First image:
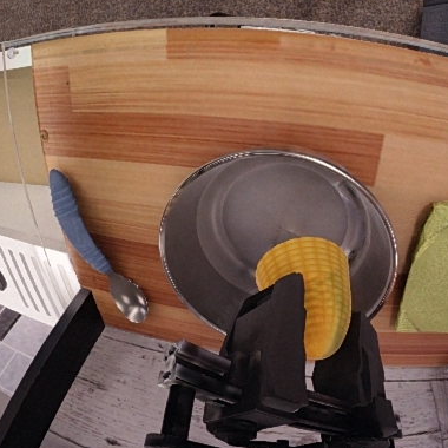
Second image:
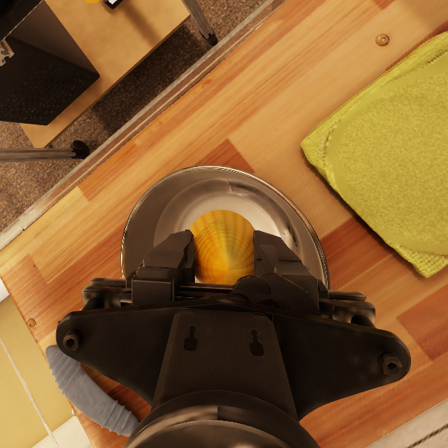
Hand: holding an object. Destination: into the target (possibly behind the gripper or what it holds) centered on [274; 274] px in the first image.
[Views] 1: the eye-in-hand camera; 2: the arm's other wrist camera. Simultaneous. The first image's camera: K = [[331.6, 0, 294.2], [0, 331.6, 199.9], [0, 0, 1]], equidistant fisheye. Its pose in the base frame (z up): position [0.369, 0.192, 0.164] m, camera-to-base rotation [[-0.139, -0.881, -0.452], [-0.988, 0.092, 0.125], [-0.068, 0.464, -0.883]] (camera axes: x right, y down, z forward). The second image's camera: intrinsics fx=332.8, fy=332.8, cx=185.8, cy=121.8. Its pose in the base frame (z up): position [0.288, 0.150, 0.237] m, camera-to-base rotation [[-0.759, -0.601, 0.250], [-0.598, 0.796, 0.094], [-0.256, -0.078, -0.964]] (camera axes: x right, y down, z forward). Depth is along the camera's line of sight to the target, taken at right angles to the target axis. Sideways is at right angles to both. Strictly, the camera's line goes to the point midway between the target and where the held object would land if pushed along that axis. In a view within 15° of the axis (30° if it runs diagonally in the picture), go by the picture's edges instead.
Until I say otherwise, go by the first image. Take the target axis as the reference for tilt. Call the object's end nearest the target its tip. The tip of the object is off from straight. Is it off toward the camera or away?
toward
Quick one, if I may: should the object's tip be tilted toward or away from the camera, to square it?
Away
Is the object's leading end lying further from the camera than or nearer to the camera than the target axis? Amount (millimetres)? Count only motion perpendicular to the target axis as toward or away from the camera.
Nearer, 8.7 mm
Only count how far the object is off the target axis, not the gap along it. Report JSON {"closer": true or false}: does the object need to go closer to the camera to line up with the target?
{"closer": false}
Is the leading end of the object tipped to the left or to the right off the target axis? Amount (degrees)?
Left, 12 deg
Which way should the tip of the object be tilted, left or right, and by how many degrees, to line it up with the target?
Right, 12 degrees
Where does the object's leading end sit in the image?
(302, 273)
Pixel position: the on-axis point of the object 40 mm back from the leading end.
(319, 352)
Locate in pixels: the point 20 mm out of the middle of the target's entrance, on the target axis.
(268, 305)
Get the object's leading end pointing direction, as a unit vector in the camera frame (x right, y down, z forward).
[-0.13, -0.53, 0.84]
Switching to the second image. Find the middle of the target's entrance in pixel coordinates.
(216, 271)
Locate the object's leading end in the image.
(222, 248)
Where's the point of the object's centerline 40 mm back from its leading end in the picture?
(227, 269)
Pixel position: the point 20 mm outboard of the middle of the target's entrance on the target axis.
(209, 285)
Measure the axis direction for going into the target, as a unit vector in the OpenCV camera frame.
[0.26, 0.08, 0.96]
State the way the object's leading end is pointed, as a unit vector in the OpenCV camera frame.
[0.06, 0.16, 0.99]
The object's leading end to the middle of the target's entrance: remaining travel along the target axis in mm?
6.9 mm
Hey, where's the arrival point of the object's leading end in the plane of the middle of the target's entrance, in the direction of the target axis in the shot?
(224, 245)
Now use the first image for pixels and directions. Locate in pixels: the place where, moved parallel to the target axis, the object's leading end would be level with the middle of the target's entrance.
(303, 263)
